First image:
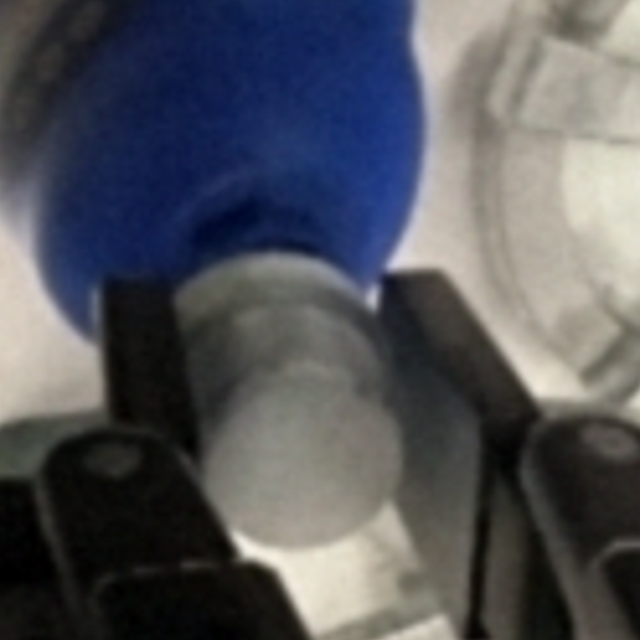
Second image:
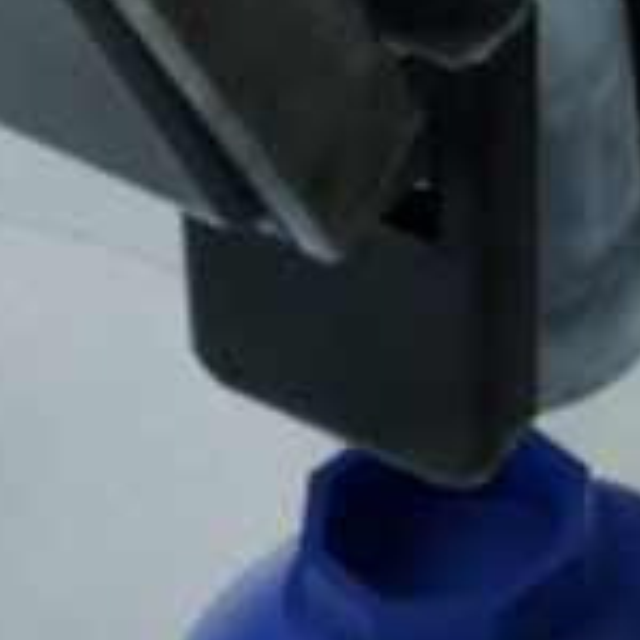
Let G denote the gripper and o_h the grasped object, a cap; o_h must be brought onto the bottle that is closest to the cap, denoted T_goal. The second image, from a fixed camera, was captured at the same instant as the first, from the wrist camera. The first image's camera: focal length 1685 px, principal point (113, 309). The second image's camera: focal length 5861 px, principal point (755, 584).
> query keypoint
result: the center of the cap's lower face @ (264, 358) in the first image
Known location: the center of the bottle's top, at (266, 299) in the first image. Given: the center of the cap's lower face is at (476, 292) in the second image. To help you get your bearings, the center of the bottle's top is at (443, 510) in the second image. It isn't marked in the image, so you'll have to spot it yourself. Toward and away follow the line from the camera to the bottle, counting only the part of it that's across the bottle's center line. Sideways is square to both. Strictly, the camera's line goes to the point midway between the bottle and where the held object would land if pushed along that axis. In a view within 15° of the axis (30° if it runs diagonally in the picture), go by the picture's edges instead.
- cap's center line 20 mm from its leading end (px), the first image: (298, 448)
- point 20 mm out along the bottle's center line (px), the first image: (306, 390)
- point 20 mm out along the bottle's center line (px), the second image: (404, 286)
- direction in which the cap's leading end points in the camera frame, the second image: [-0.02, 0.69, 0.73]
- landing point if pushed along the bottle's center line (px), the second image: (507, 482)
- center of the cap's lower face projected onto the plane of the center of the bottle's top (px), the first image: (233, 282)

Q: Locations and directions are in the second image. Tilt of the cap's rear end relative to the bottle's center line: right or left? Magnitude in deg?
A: right, 6°

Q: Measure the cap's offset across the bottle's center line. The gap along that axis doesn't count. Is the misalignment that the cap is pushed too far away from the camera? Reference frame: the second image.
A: Yes

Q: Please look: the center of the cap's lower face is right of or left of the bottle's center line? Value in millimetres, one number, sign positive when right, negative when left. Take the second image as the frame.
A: 4.4

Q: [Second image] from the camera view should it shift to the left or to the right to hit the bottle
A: to the left

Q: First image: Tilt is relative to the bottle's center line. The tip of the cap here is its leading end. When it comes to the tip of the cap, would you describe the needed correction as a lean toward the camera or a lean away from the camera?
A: Toward

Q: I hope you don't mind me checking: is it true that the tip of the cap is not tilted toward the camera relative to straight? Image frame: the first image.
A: Yes
